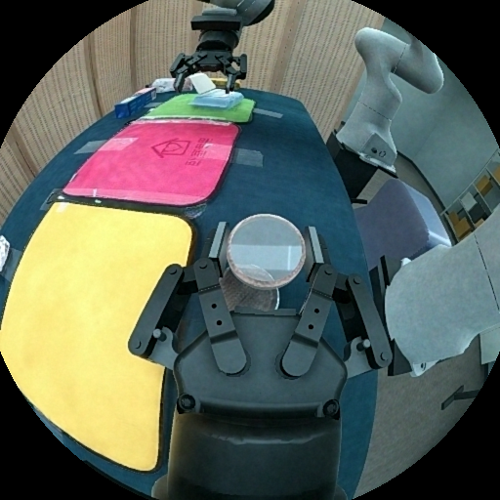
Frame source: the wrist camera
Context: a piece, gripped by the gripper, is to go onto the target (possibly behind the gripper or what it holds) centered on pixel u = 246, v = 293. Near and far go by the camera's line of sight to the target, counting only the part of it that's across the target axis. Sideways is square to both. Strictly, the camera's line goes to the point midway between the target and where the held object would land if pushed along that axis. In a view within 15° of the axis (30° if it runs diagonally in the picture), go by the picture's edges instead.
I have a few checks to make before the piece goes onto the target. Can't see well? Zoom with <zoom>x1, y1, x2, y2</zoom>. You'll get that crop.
<zoom>170, 150, 370, 350</zoom>
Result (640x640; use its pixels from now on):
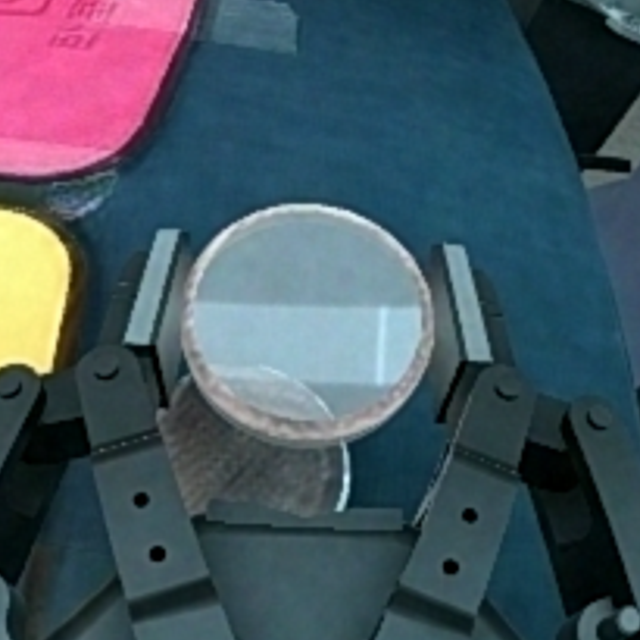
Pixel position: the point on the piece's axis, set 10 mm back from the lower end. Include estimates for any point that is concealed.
(308, 308)
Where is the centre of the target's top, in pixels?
(245, 459)
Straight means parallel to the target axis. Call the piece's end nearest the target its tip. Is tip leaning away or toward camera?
away
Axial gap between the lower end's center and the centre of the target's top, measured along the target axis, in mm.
22.1 mm
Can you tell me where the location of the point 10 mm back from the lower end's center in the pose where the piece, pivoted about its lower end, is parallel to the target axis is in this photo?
(316, 305)
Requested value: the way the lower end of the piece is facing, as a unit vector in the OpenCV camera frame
[0.02, 0.41, 0.91]
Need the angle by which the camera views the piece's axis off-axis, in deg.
24°
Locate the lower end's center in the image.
(306, 326)
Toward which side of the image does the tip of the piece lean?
Right
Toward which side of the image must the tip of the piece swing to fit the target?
Left
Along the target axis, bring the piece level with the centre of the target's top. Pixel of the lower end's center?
(287, 366)
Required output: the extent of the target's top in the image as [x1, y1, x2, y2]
[140, 364, 347, 563]
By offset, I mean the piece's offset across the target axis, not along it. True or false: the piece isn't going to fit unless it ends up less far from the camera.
True
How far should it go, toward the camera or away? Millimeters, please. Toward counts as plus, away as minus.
+29.2 mm
